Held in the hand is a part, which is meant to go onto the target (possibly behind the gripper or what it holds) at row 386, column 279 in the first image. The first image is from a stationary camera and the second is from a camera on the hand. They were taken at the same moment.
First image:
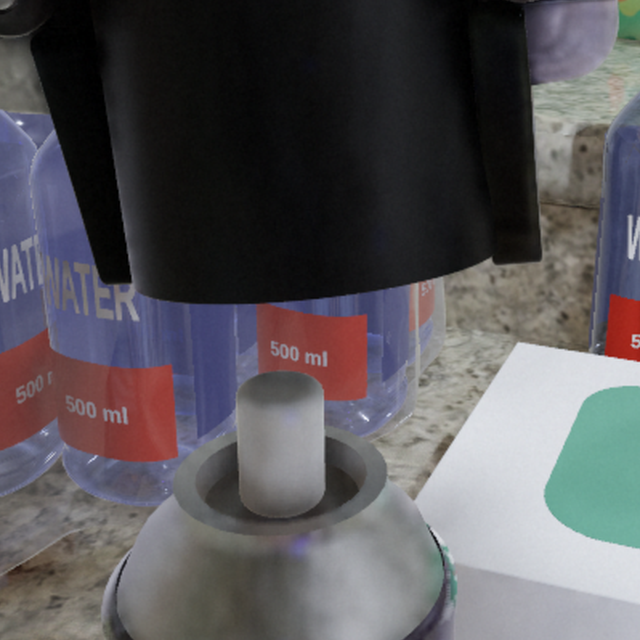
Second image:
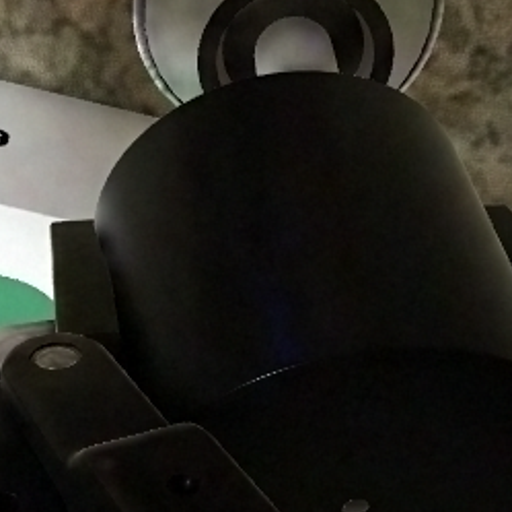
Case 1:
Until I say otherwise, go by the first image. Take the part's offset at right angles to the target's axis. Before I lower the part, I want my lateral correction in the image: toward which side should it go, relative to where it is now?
The left.
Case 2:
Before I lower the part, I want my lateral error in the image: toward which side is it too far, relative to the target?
The right.
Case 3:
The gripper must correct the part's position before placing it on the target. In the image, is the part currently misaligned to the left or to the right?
To the right
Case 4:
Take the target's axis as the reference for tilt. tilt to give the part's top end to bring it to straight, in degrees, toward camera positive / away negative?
+10°
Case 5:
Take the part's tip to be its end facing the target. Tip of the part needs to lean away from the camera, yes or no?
Yes
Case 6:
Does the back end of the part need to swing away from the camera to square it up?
No
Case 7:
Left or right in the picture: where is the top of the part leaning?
Left
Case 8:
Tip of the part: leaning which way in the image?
Right
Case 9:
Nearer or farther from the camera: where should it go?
nearer
